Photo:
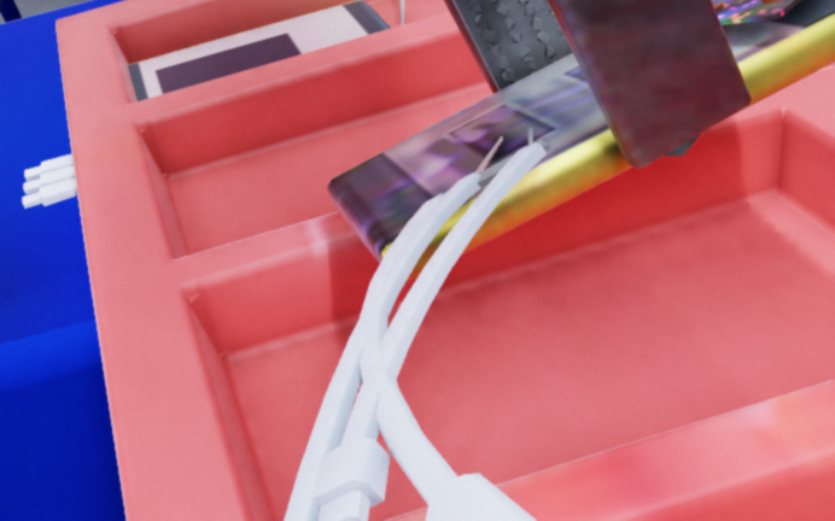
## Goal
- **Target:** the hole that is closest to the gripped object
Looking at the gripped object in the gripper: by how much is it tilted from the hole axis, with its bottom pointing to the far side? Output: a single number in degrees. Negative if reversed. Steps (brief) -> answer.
If it were straight, the gripped object would be seen about 60° from end-on
It's seen about 68° from end-on
Its top leans 68 - 60 = 8° to the far side, so its bottom points to the near side
So: -8
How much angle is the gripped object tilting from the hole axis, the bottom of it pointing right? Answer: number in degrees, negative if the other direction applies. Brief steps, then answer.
Bottom at (584, 135)
20 mm back along its center line: (552, 58)
If it were straight, that would be at (579, 56)
The difference has a component of 27.5 px left
At about 4.81 px/mm, that's 27.5 / 4.81 = 5.7 mm
Its top leans asin(5.7 / 20) = 17° that way, so its bottom points right
So: 17
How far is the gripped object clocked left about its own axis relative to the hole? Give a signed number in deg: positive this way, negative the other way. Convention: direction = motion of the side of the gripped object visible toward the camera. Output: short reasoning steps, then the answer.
Across its bottom, its midline runs from (366, 247) to (803, 23)
Matched to the hole, that would run from (366, 247) to (804, 23)
So it's rolled about 0°
So: 0
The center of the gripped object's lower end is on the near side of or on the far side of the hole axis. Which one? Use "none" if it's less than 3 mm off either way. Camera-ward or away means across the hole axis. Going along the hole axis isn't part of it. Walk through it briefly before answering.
Bottom at (584, 135), hole at (573, 291)
Gap along the axis ≈ 26.8 mm
Pushed straight in, it lands at (591, 232)
Its miss has a component of 58.6 px to the far side
Scale that way ≈ 2.63 px/mm
Offset = 58.6 / 2.63 = 22.3 mm
So: far side
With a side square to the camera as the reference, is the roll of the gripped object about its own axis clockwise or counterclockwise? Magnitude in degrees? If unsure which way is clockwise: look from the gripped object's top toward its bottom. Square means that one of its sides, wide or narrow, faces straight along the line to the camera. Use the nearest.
18 degrees counterclockwise
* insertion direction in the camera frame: [0.22, 0.86, 0.46]
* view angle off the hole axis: 52 degrees
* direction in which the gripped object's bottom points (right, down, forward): [0.45, 0.86, 0.23]
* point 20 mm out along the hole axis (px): (567, 217)
